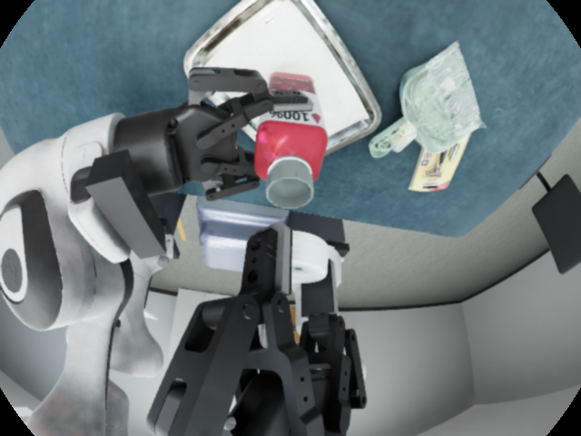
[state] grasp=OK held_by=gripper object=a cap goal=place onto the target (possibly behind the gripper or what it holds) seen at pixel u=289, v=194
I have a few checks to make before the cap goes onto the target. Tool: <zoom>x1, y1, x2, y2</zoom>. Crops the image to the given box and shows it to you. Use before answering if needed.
<zoom>200, 140, 380, 320</zoom>
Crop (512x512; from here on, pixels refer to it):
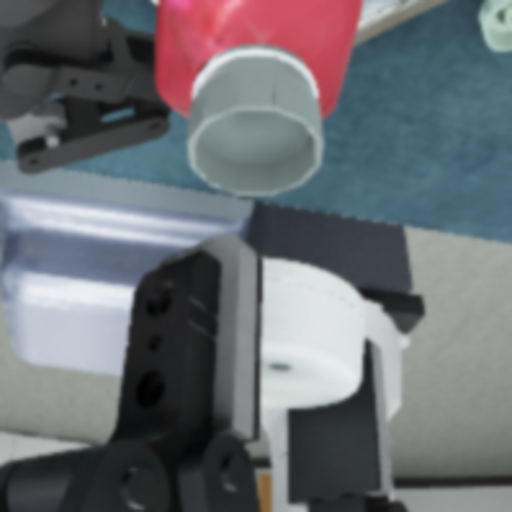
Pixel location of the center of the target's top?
x=255, y=154
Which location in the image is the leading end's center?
x=269, y=303
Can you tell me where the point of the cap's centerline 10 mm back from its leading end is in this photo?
x=264, y=346
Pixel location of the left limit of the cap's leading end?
x=175, y=293
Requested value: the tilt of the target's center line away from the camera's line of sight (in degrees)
48
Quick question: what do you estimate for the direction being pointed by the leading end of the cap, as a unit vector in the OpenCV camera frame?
[0.11, -0.85, 0.52]
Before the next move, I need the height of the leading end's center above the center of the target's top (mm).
44.1
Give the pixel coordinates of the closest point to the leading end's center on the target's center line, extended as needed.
x=254, y=308
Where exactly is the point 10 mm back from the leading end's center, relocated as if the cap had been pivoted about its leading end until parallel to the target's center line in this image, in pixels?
x=269, y=345
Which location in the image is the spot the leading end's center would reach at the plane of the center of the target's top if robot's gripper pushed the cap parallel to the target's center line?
x=268, y=148
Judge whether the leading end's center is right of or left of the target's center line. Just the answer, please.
right
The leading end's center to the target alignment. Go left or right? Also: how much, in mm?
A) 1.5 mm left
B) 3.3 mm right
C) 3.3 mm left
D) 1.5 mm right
C
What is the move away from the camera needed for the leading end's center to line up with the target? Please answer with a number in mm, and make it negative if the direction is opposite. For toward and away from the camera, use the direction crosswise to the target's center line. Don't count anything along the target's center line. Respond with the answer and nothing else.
2.4
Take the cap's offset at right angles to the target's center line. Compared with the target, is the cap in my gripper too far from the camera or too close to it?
It's too close to the camera.
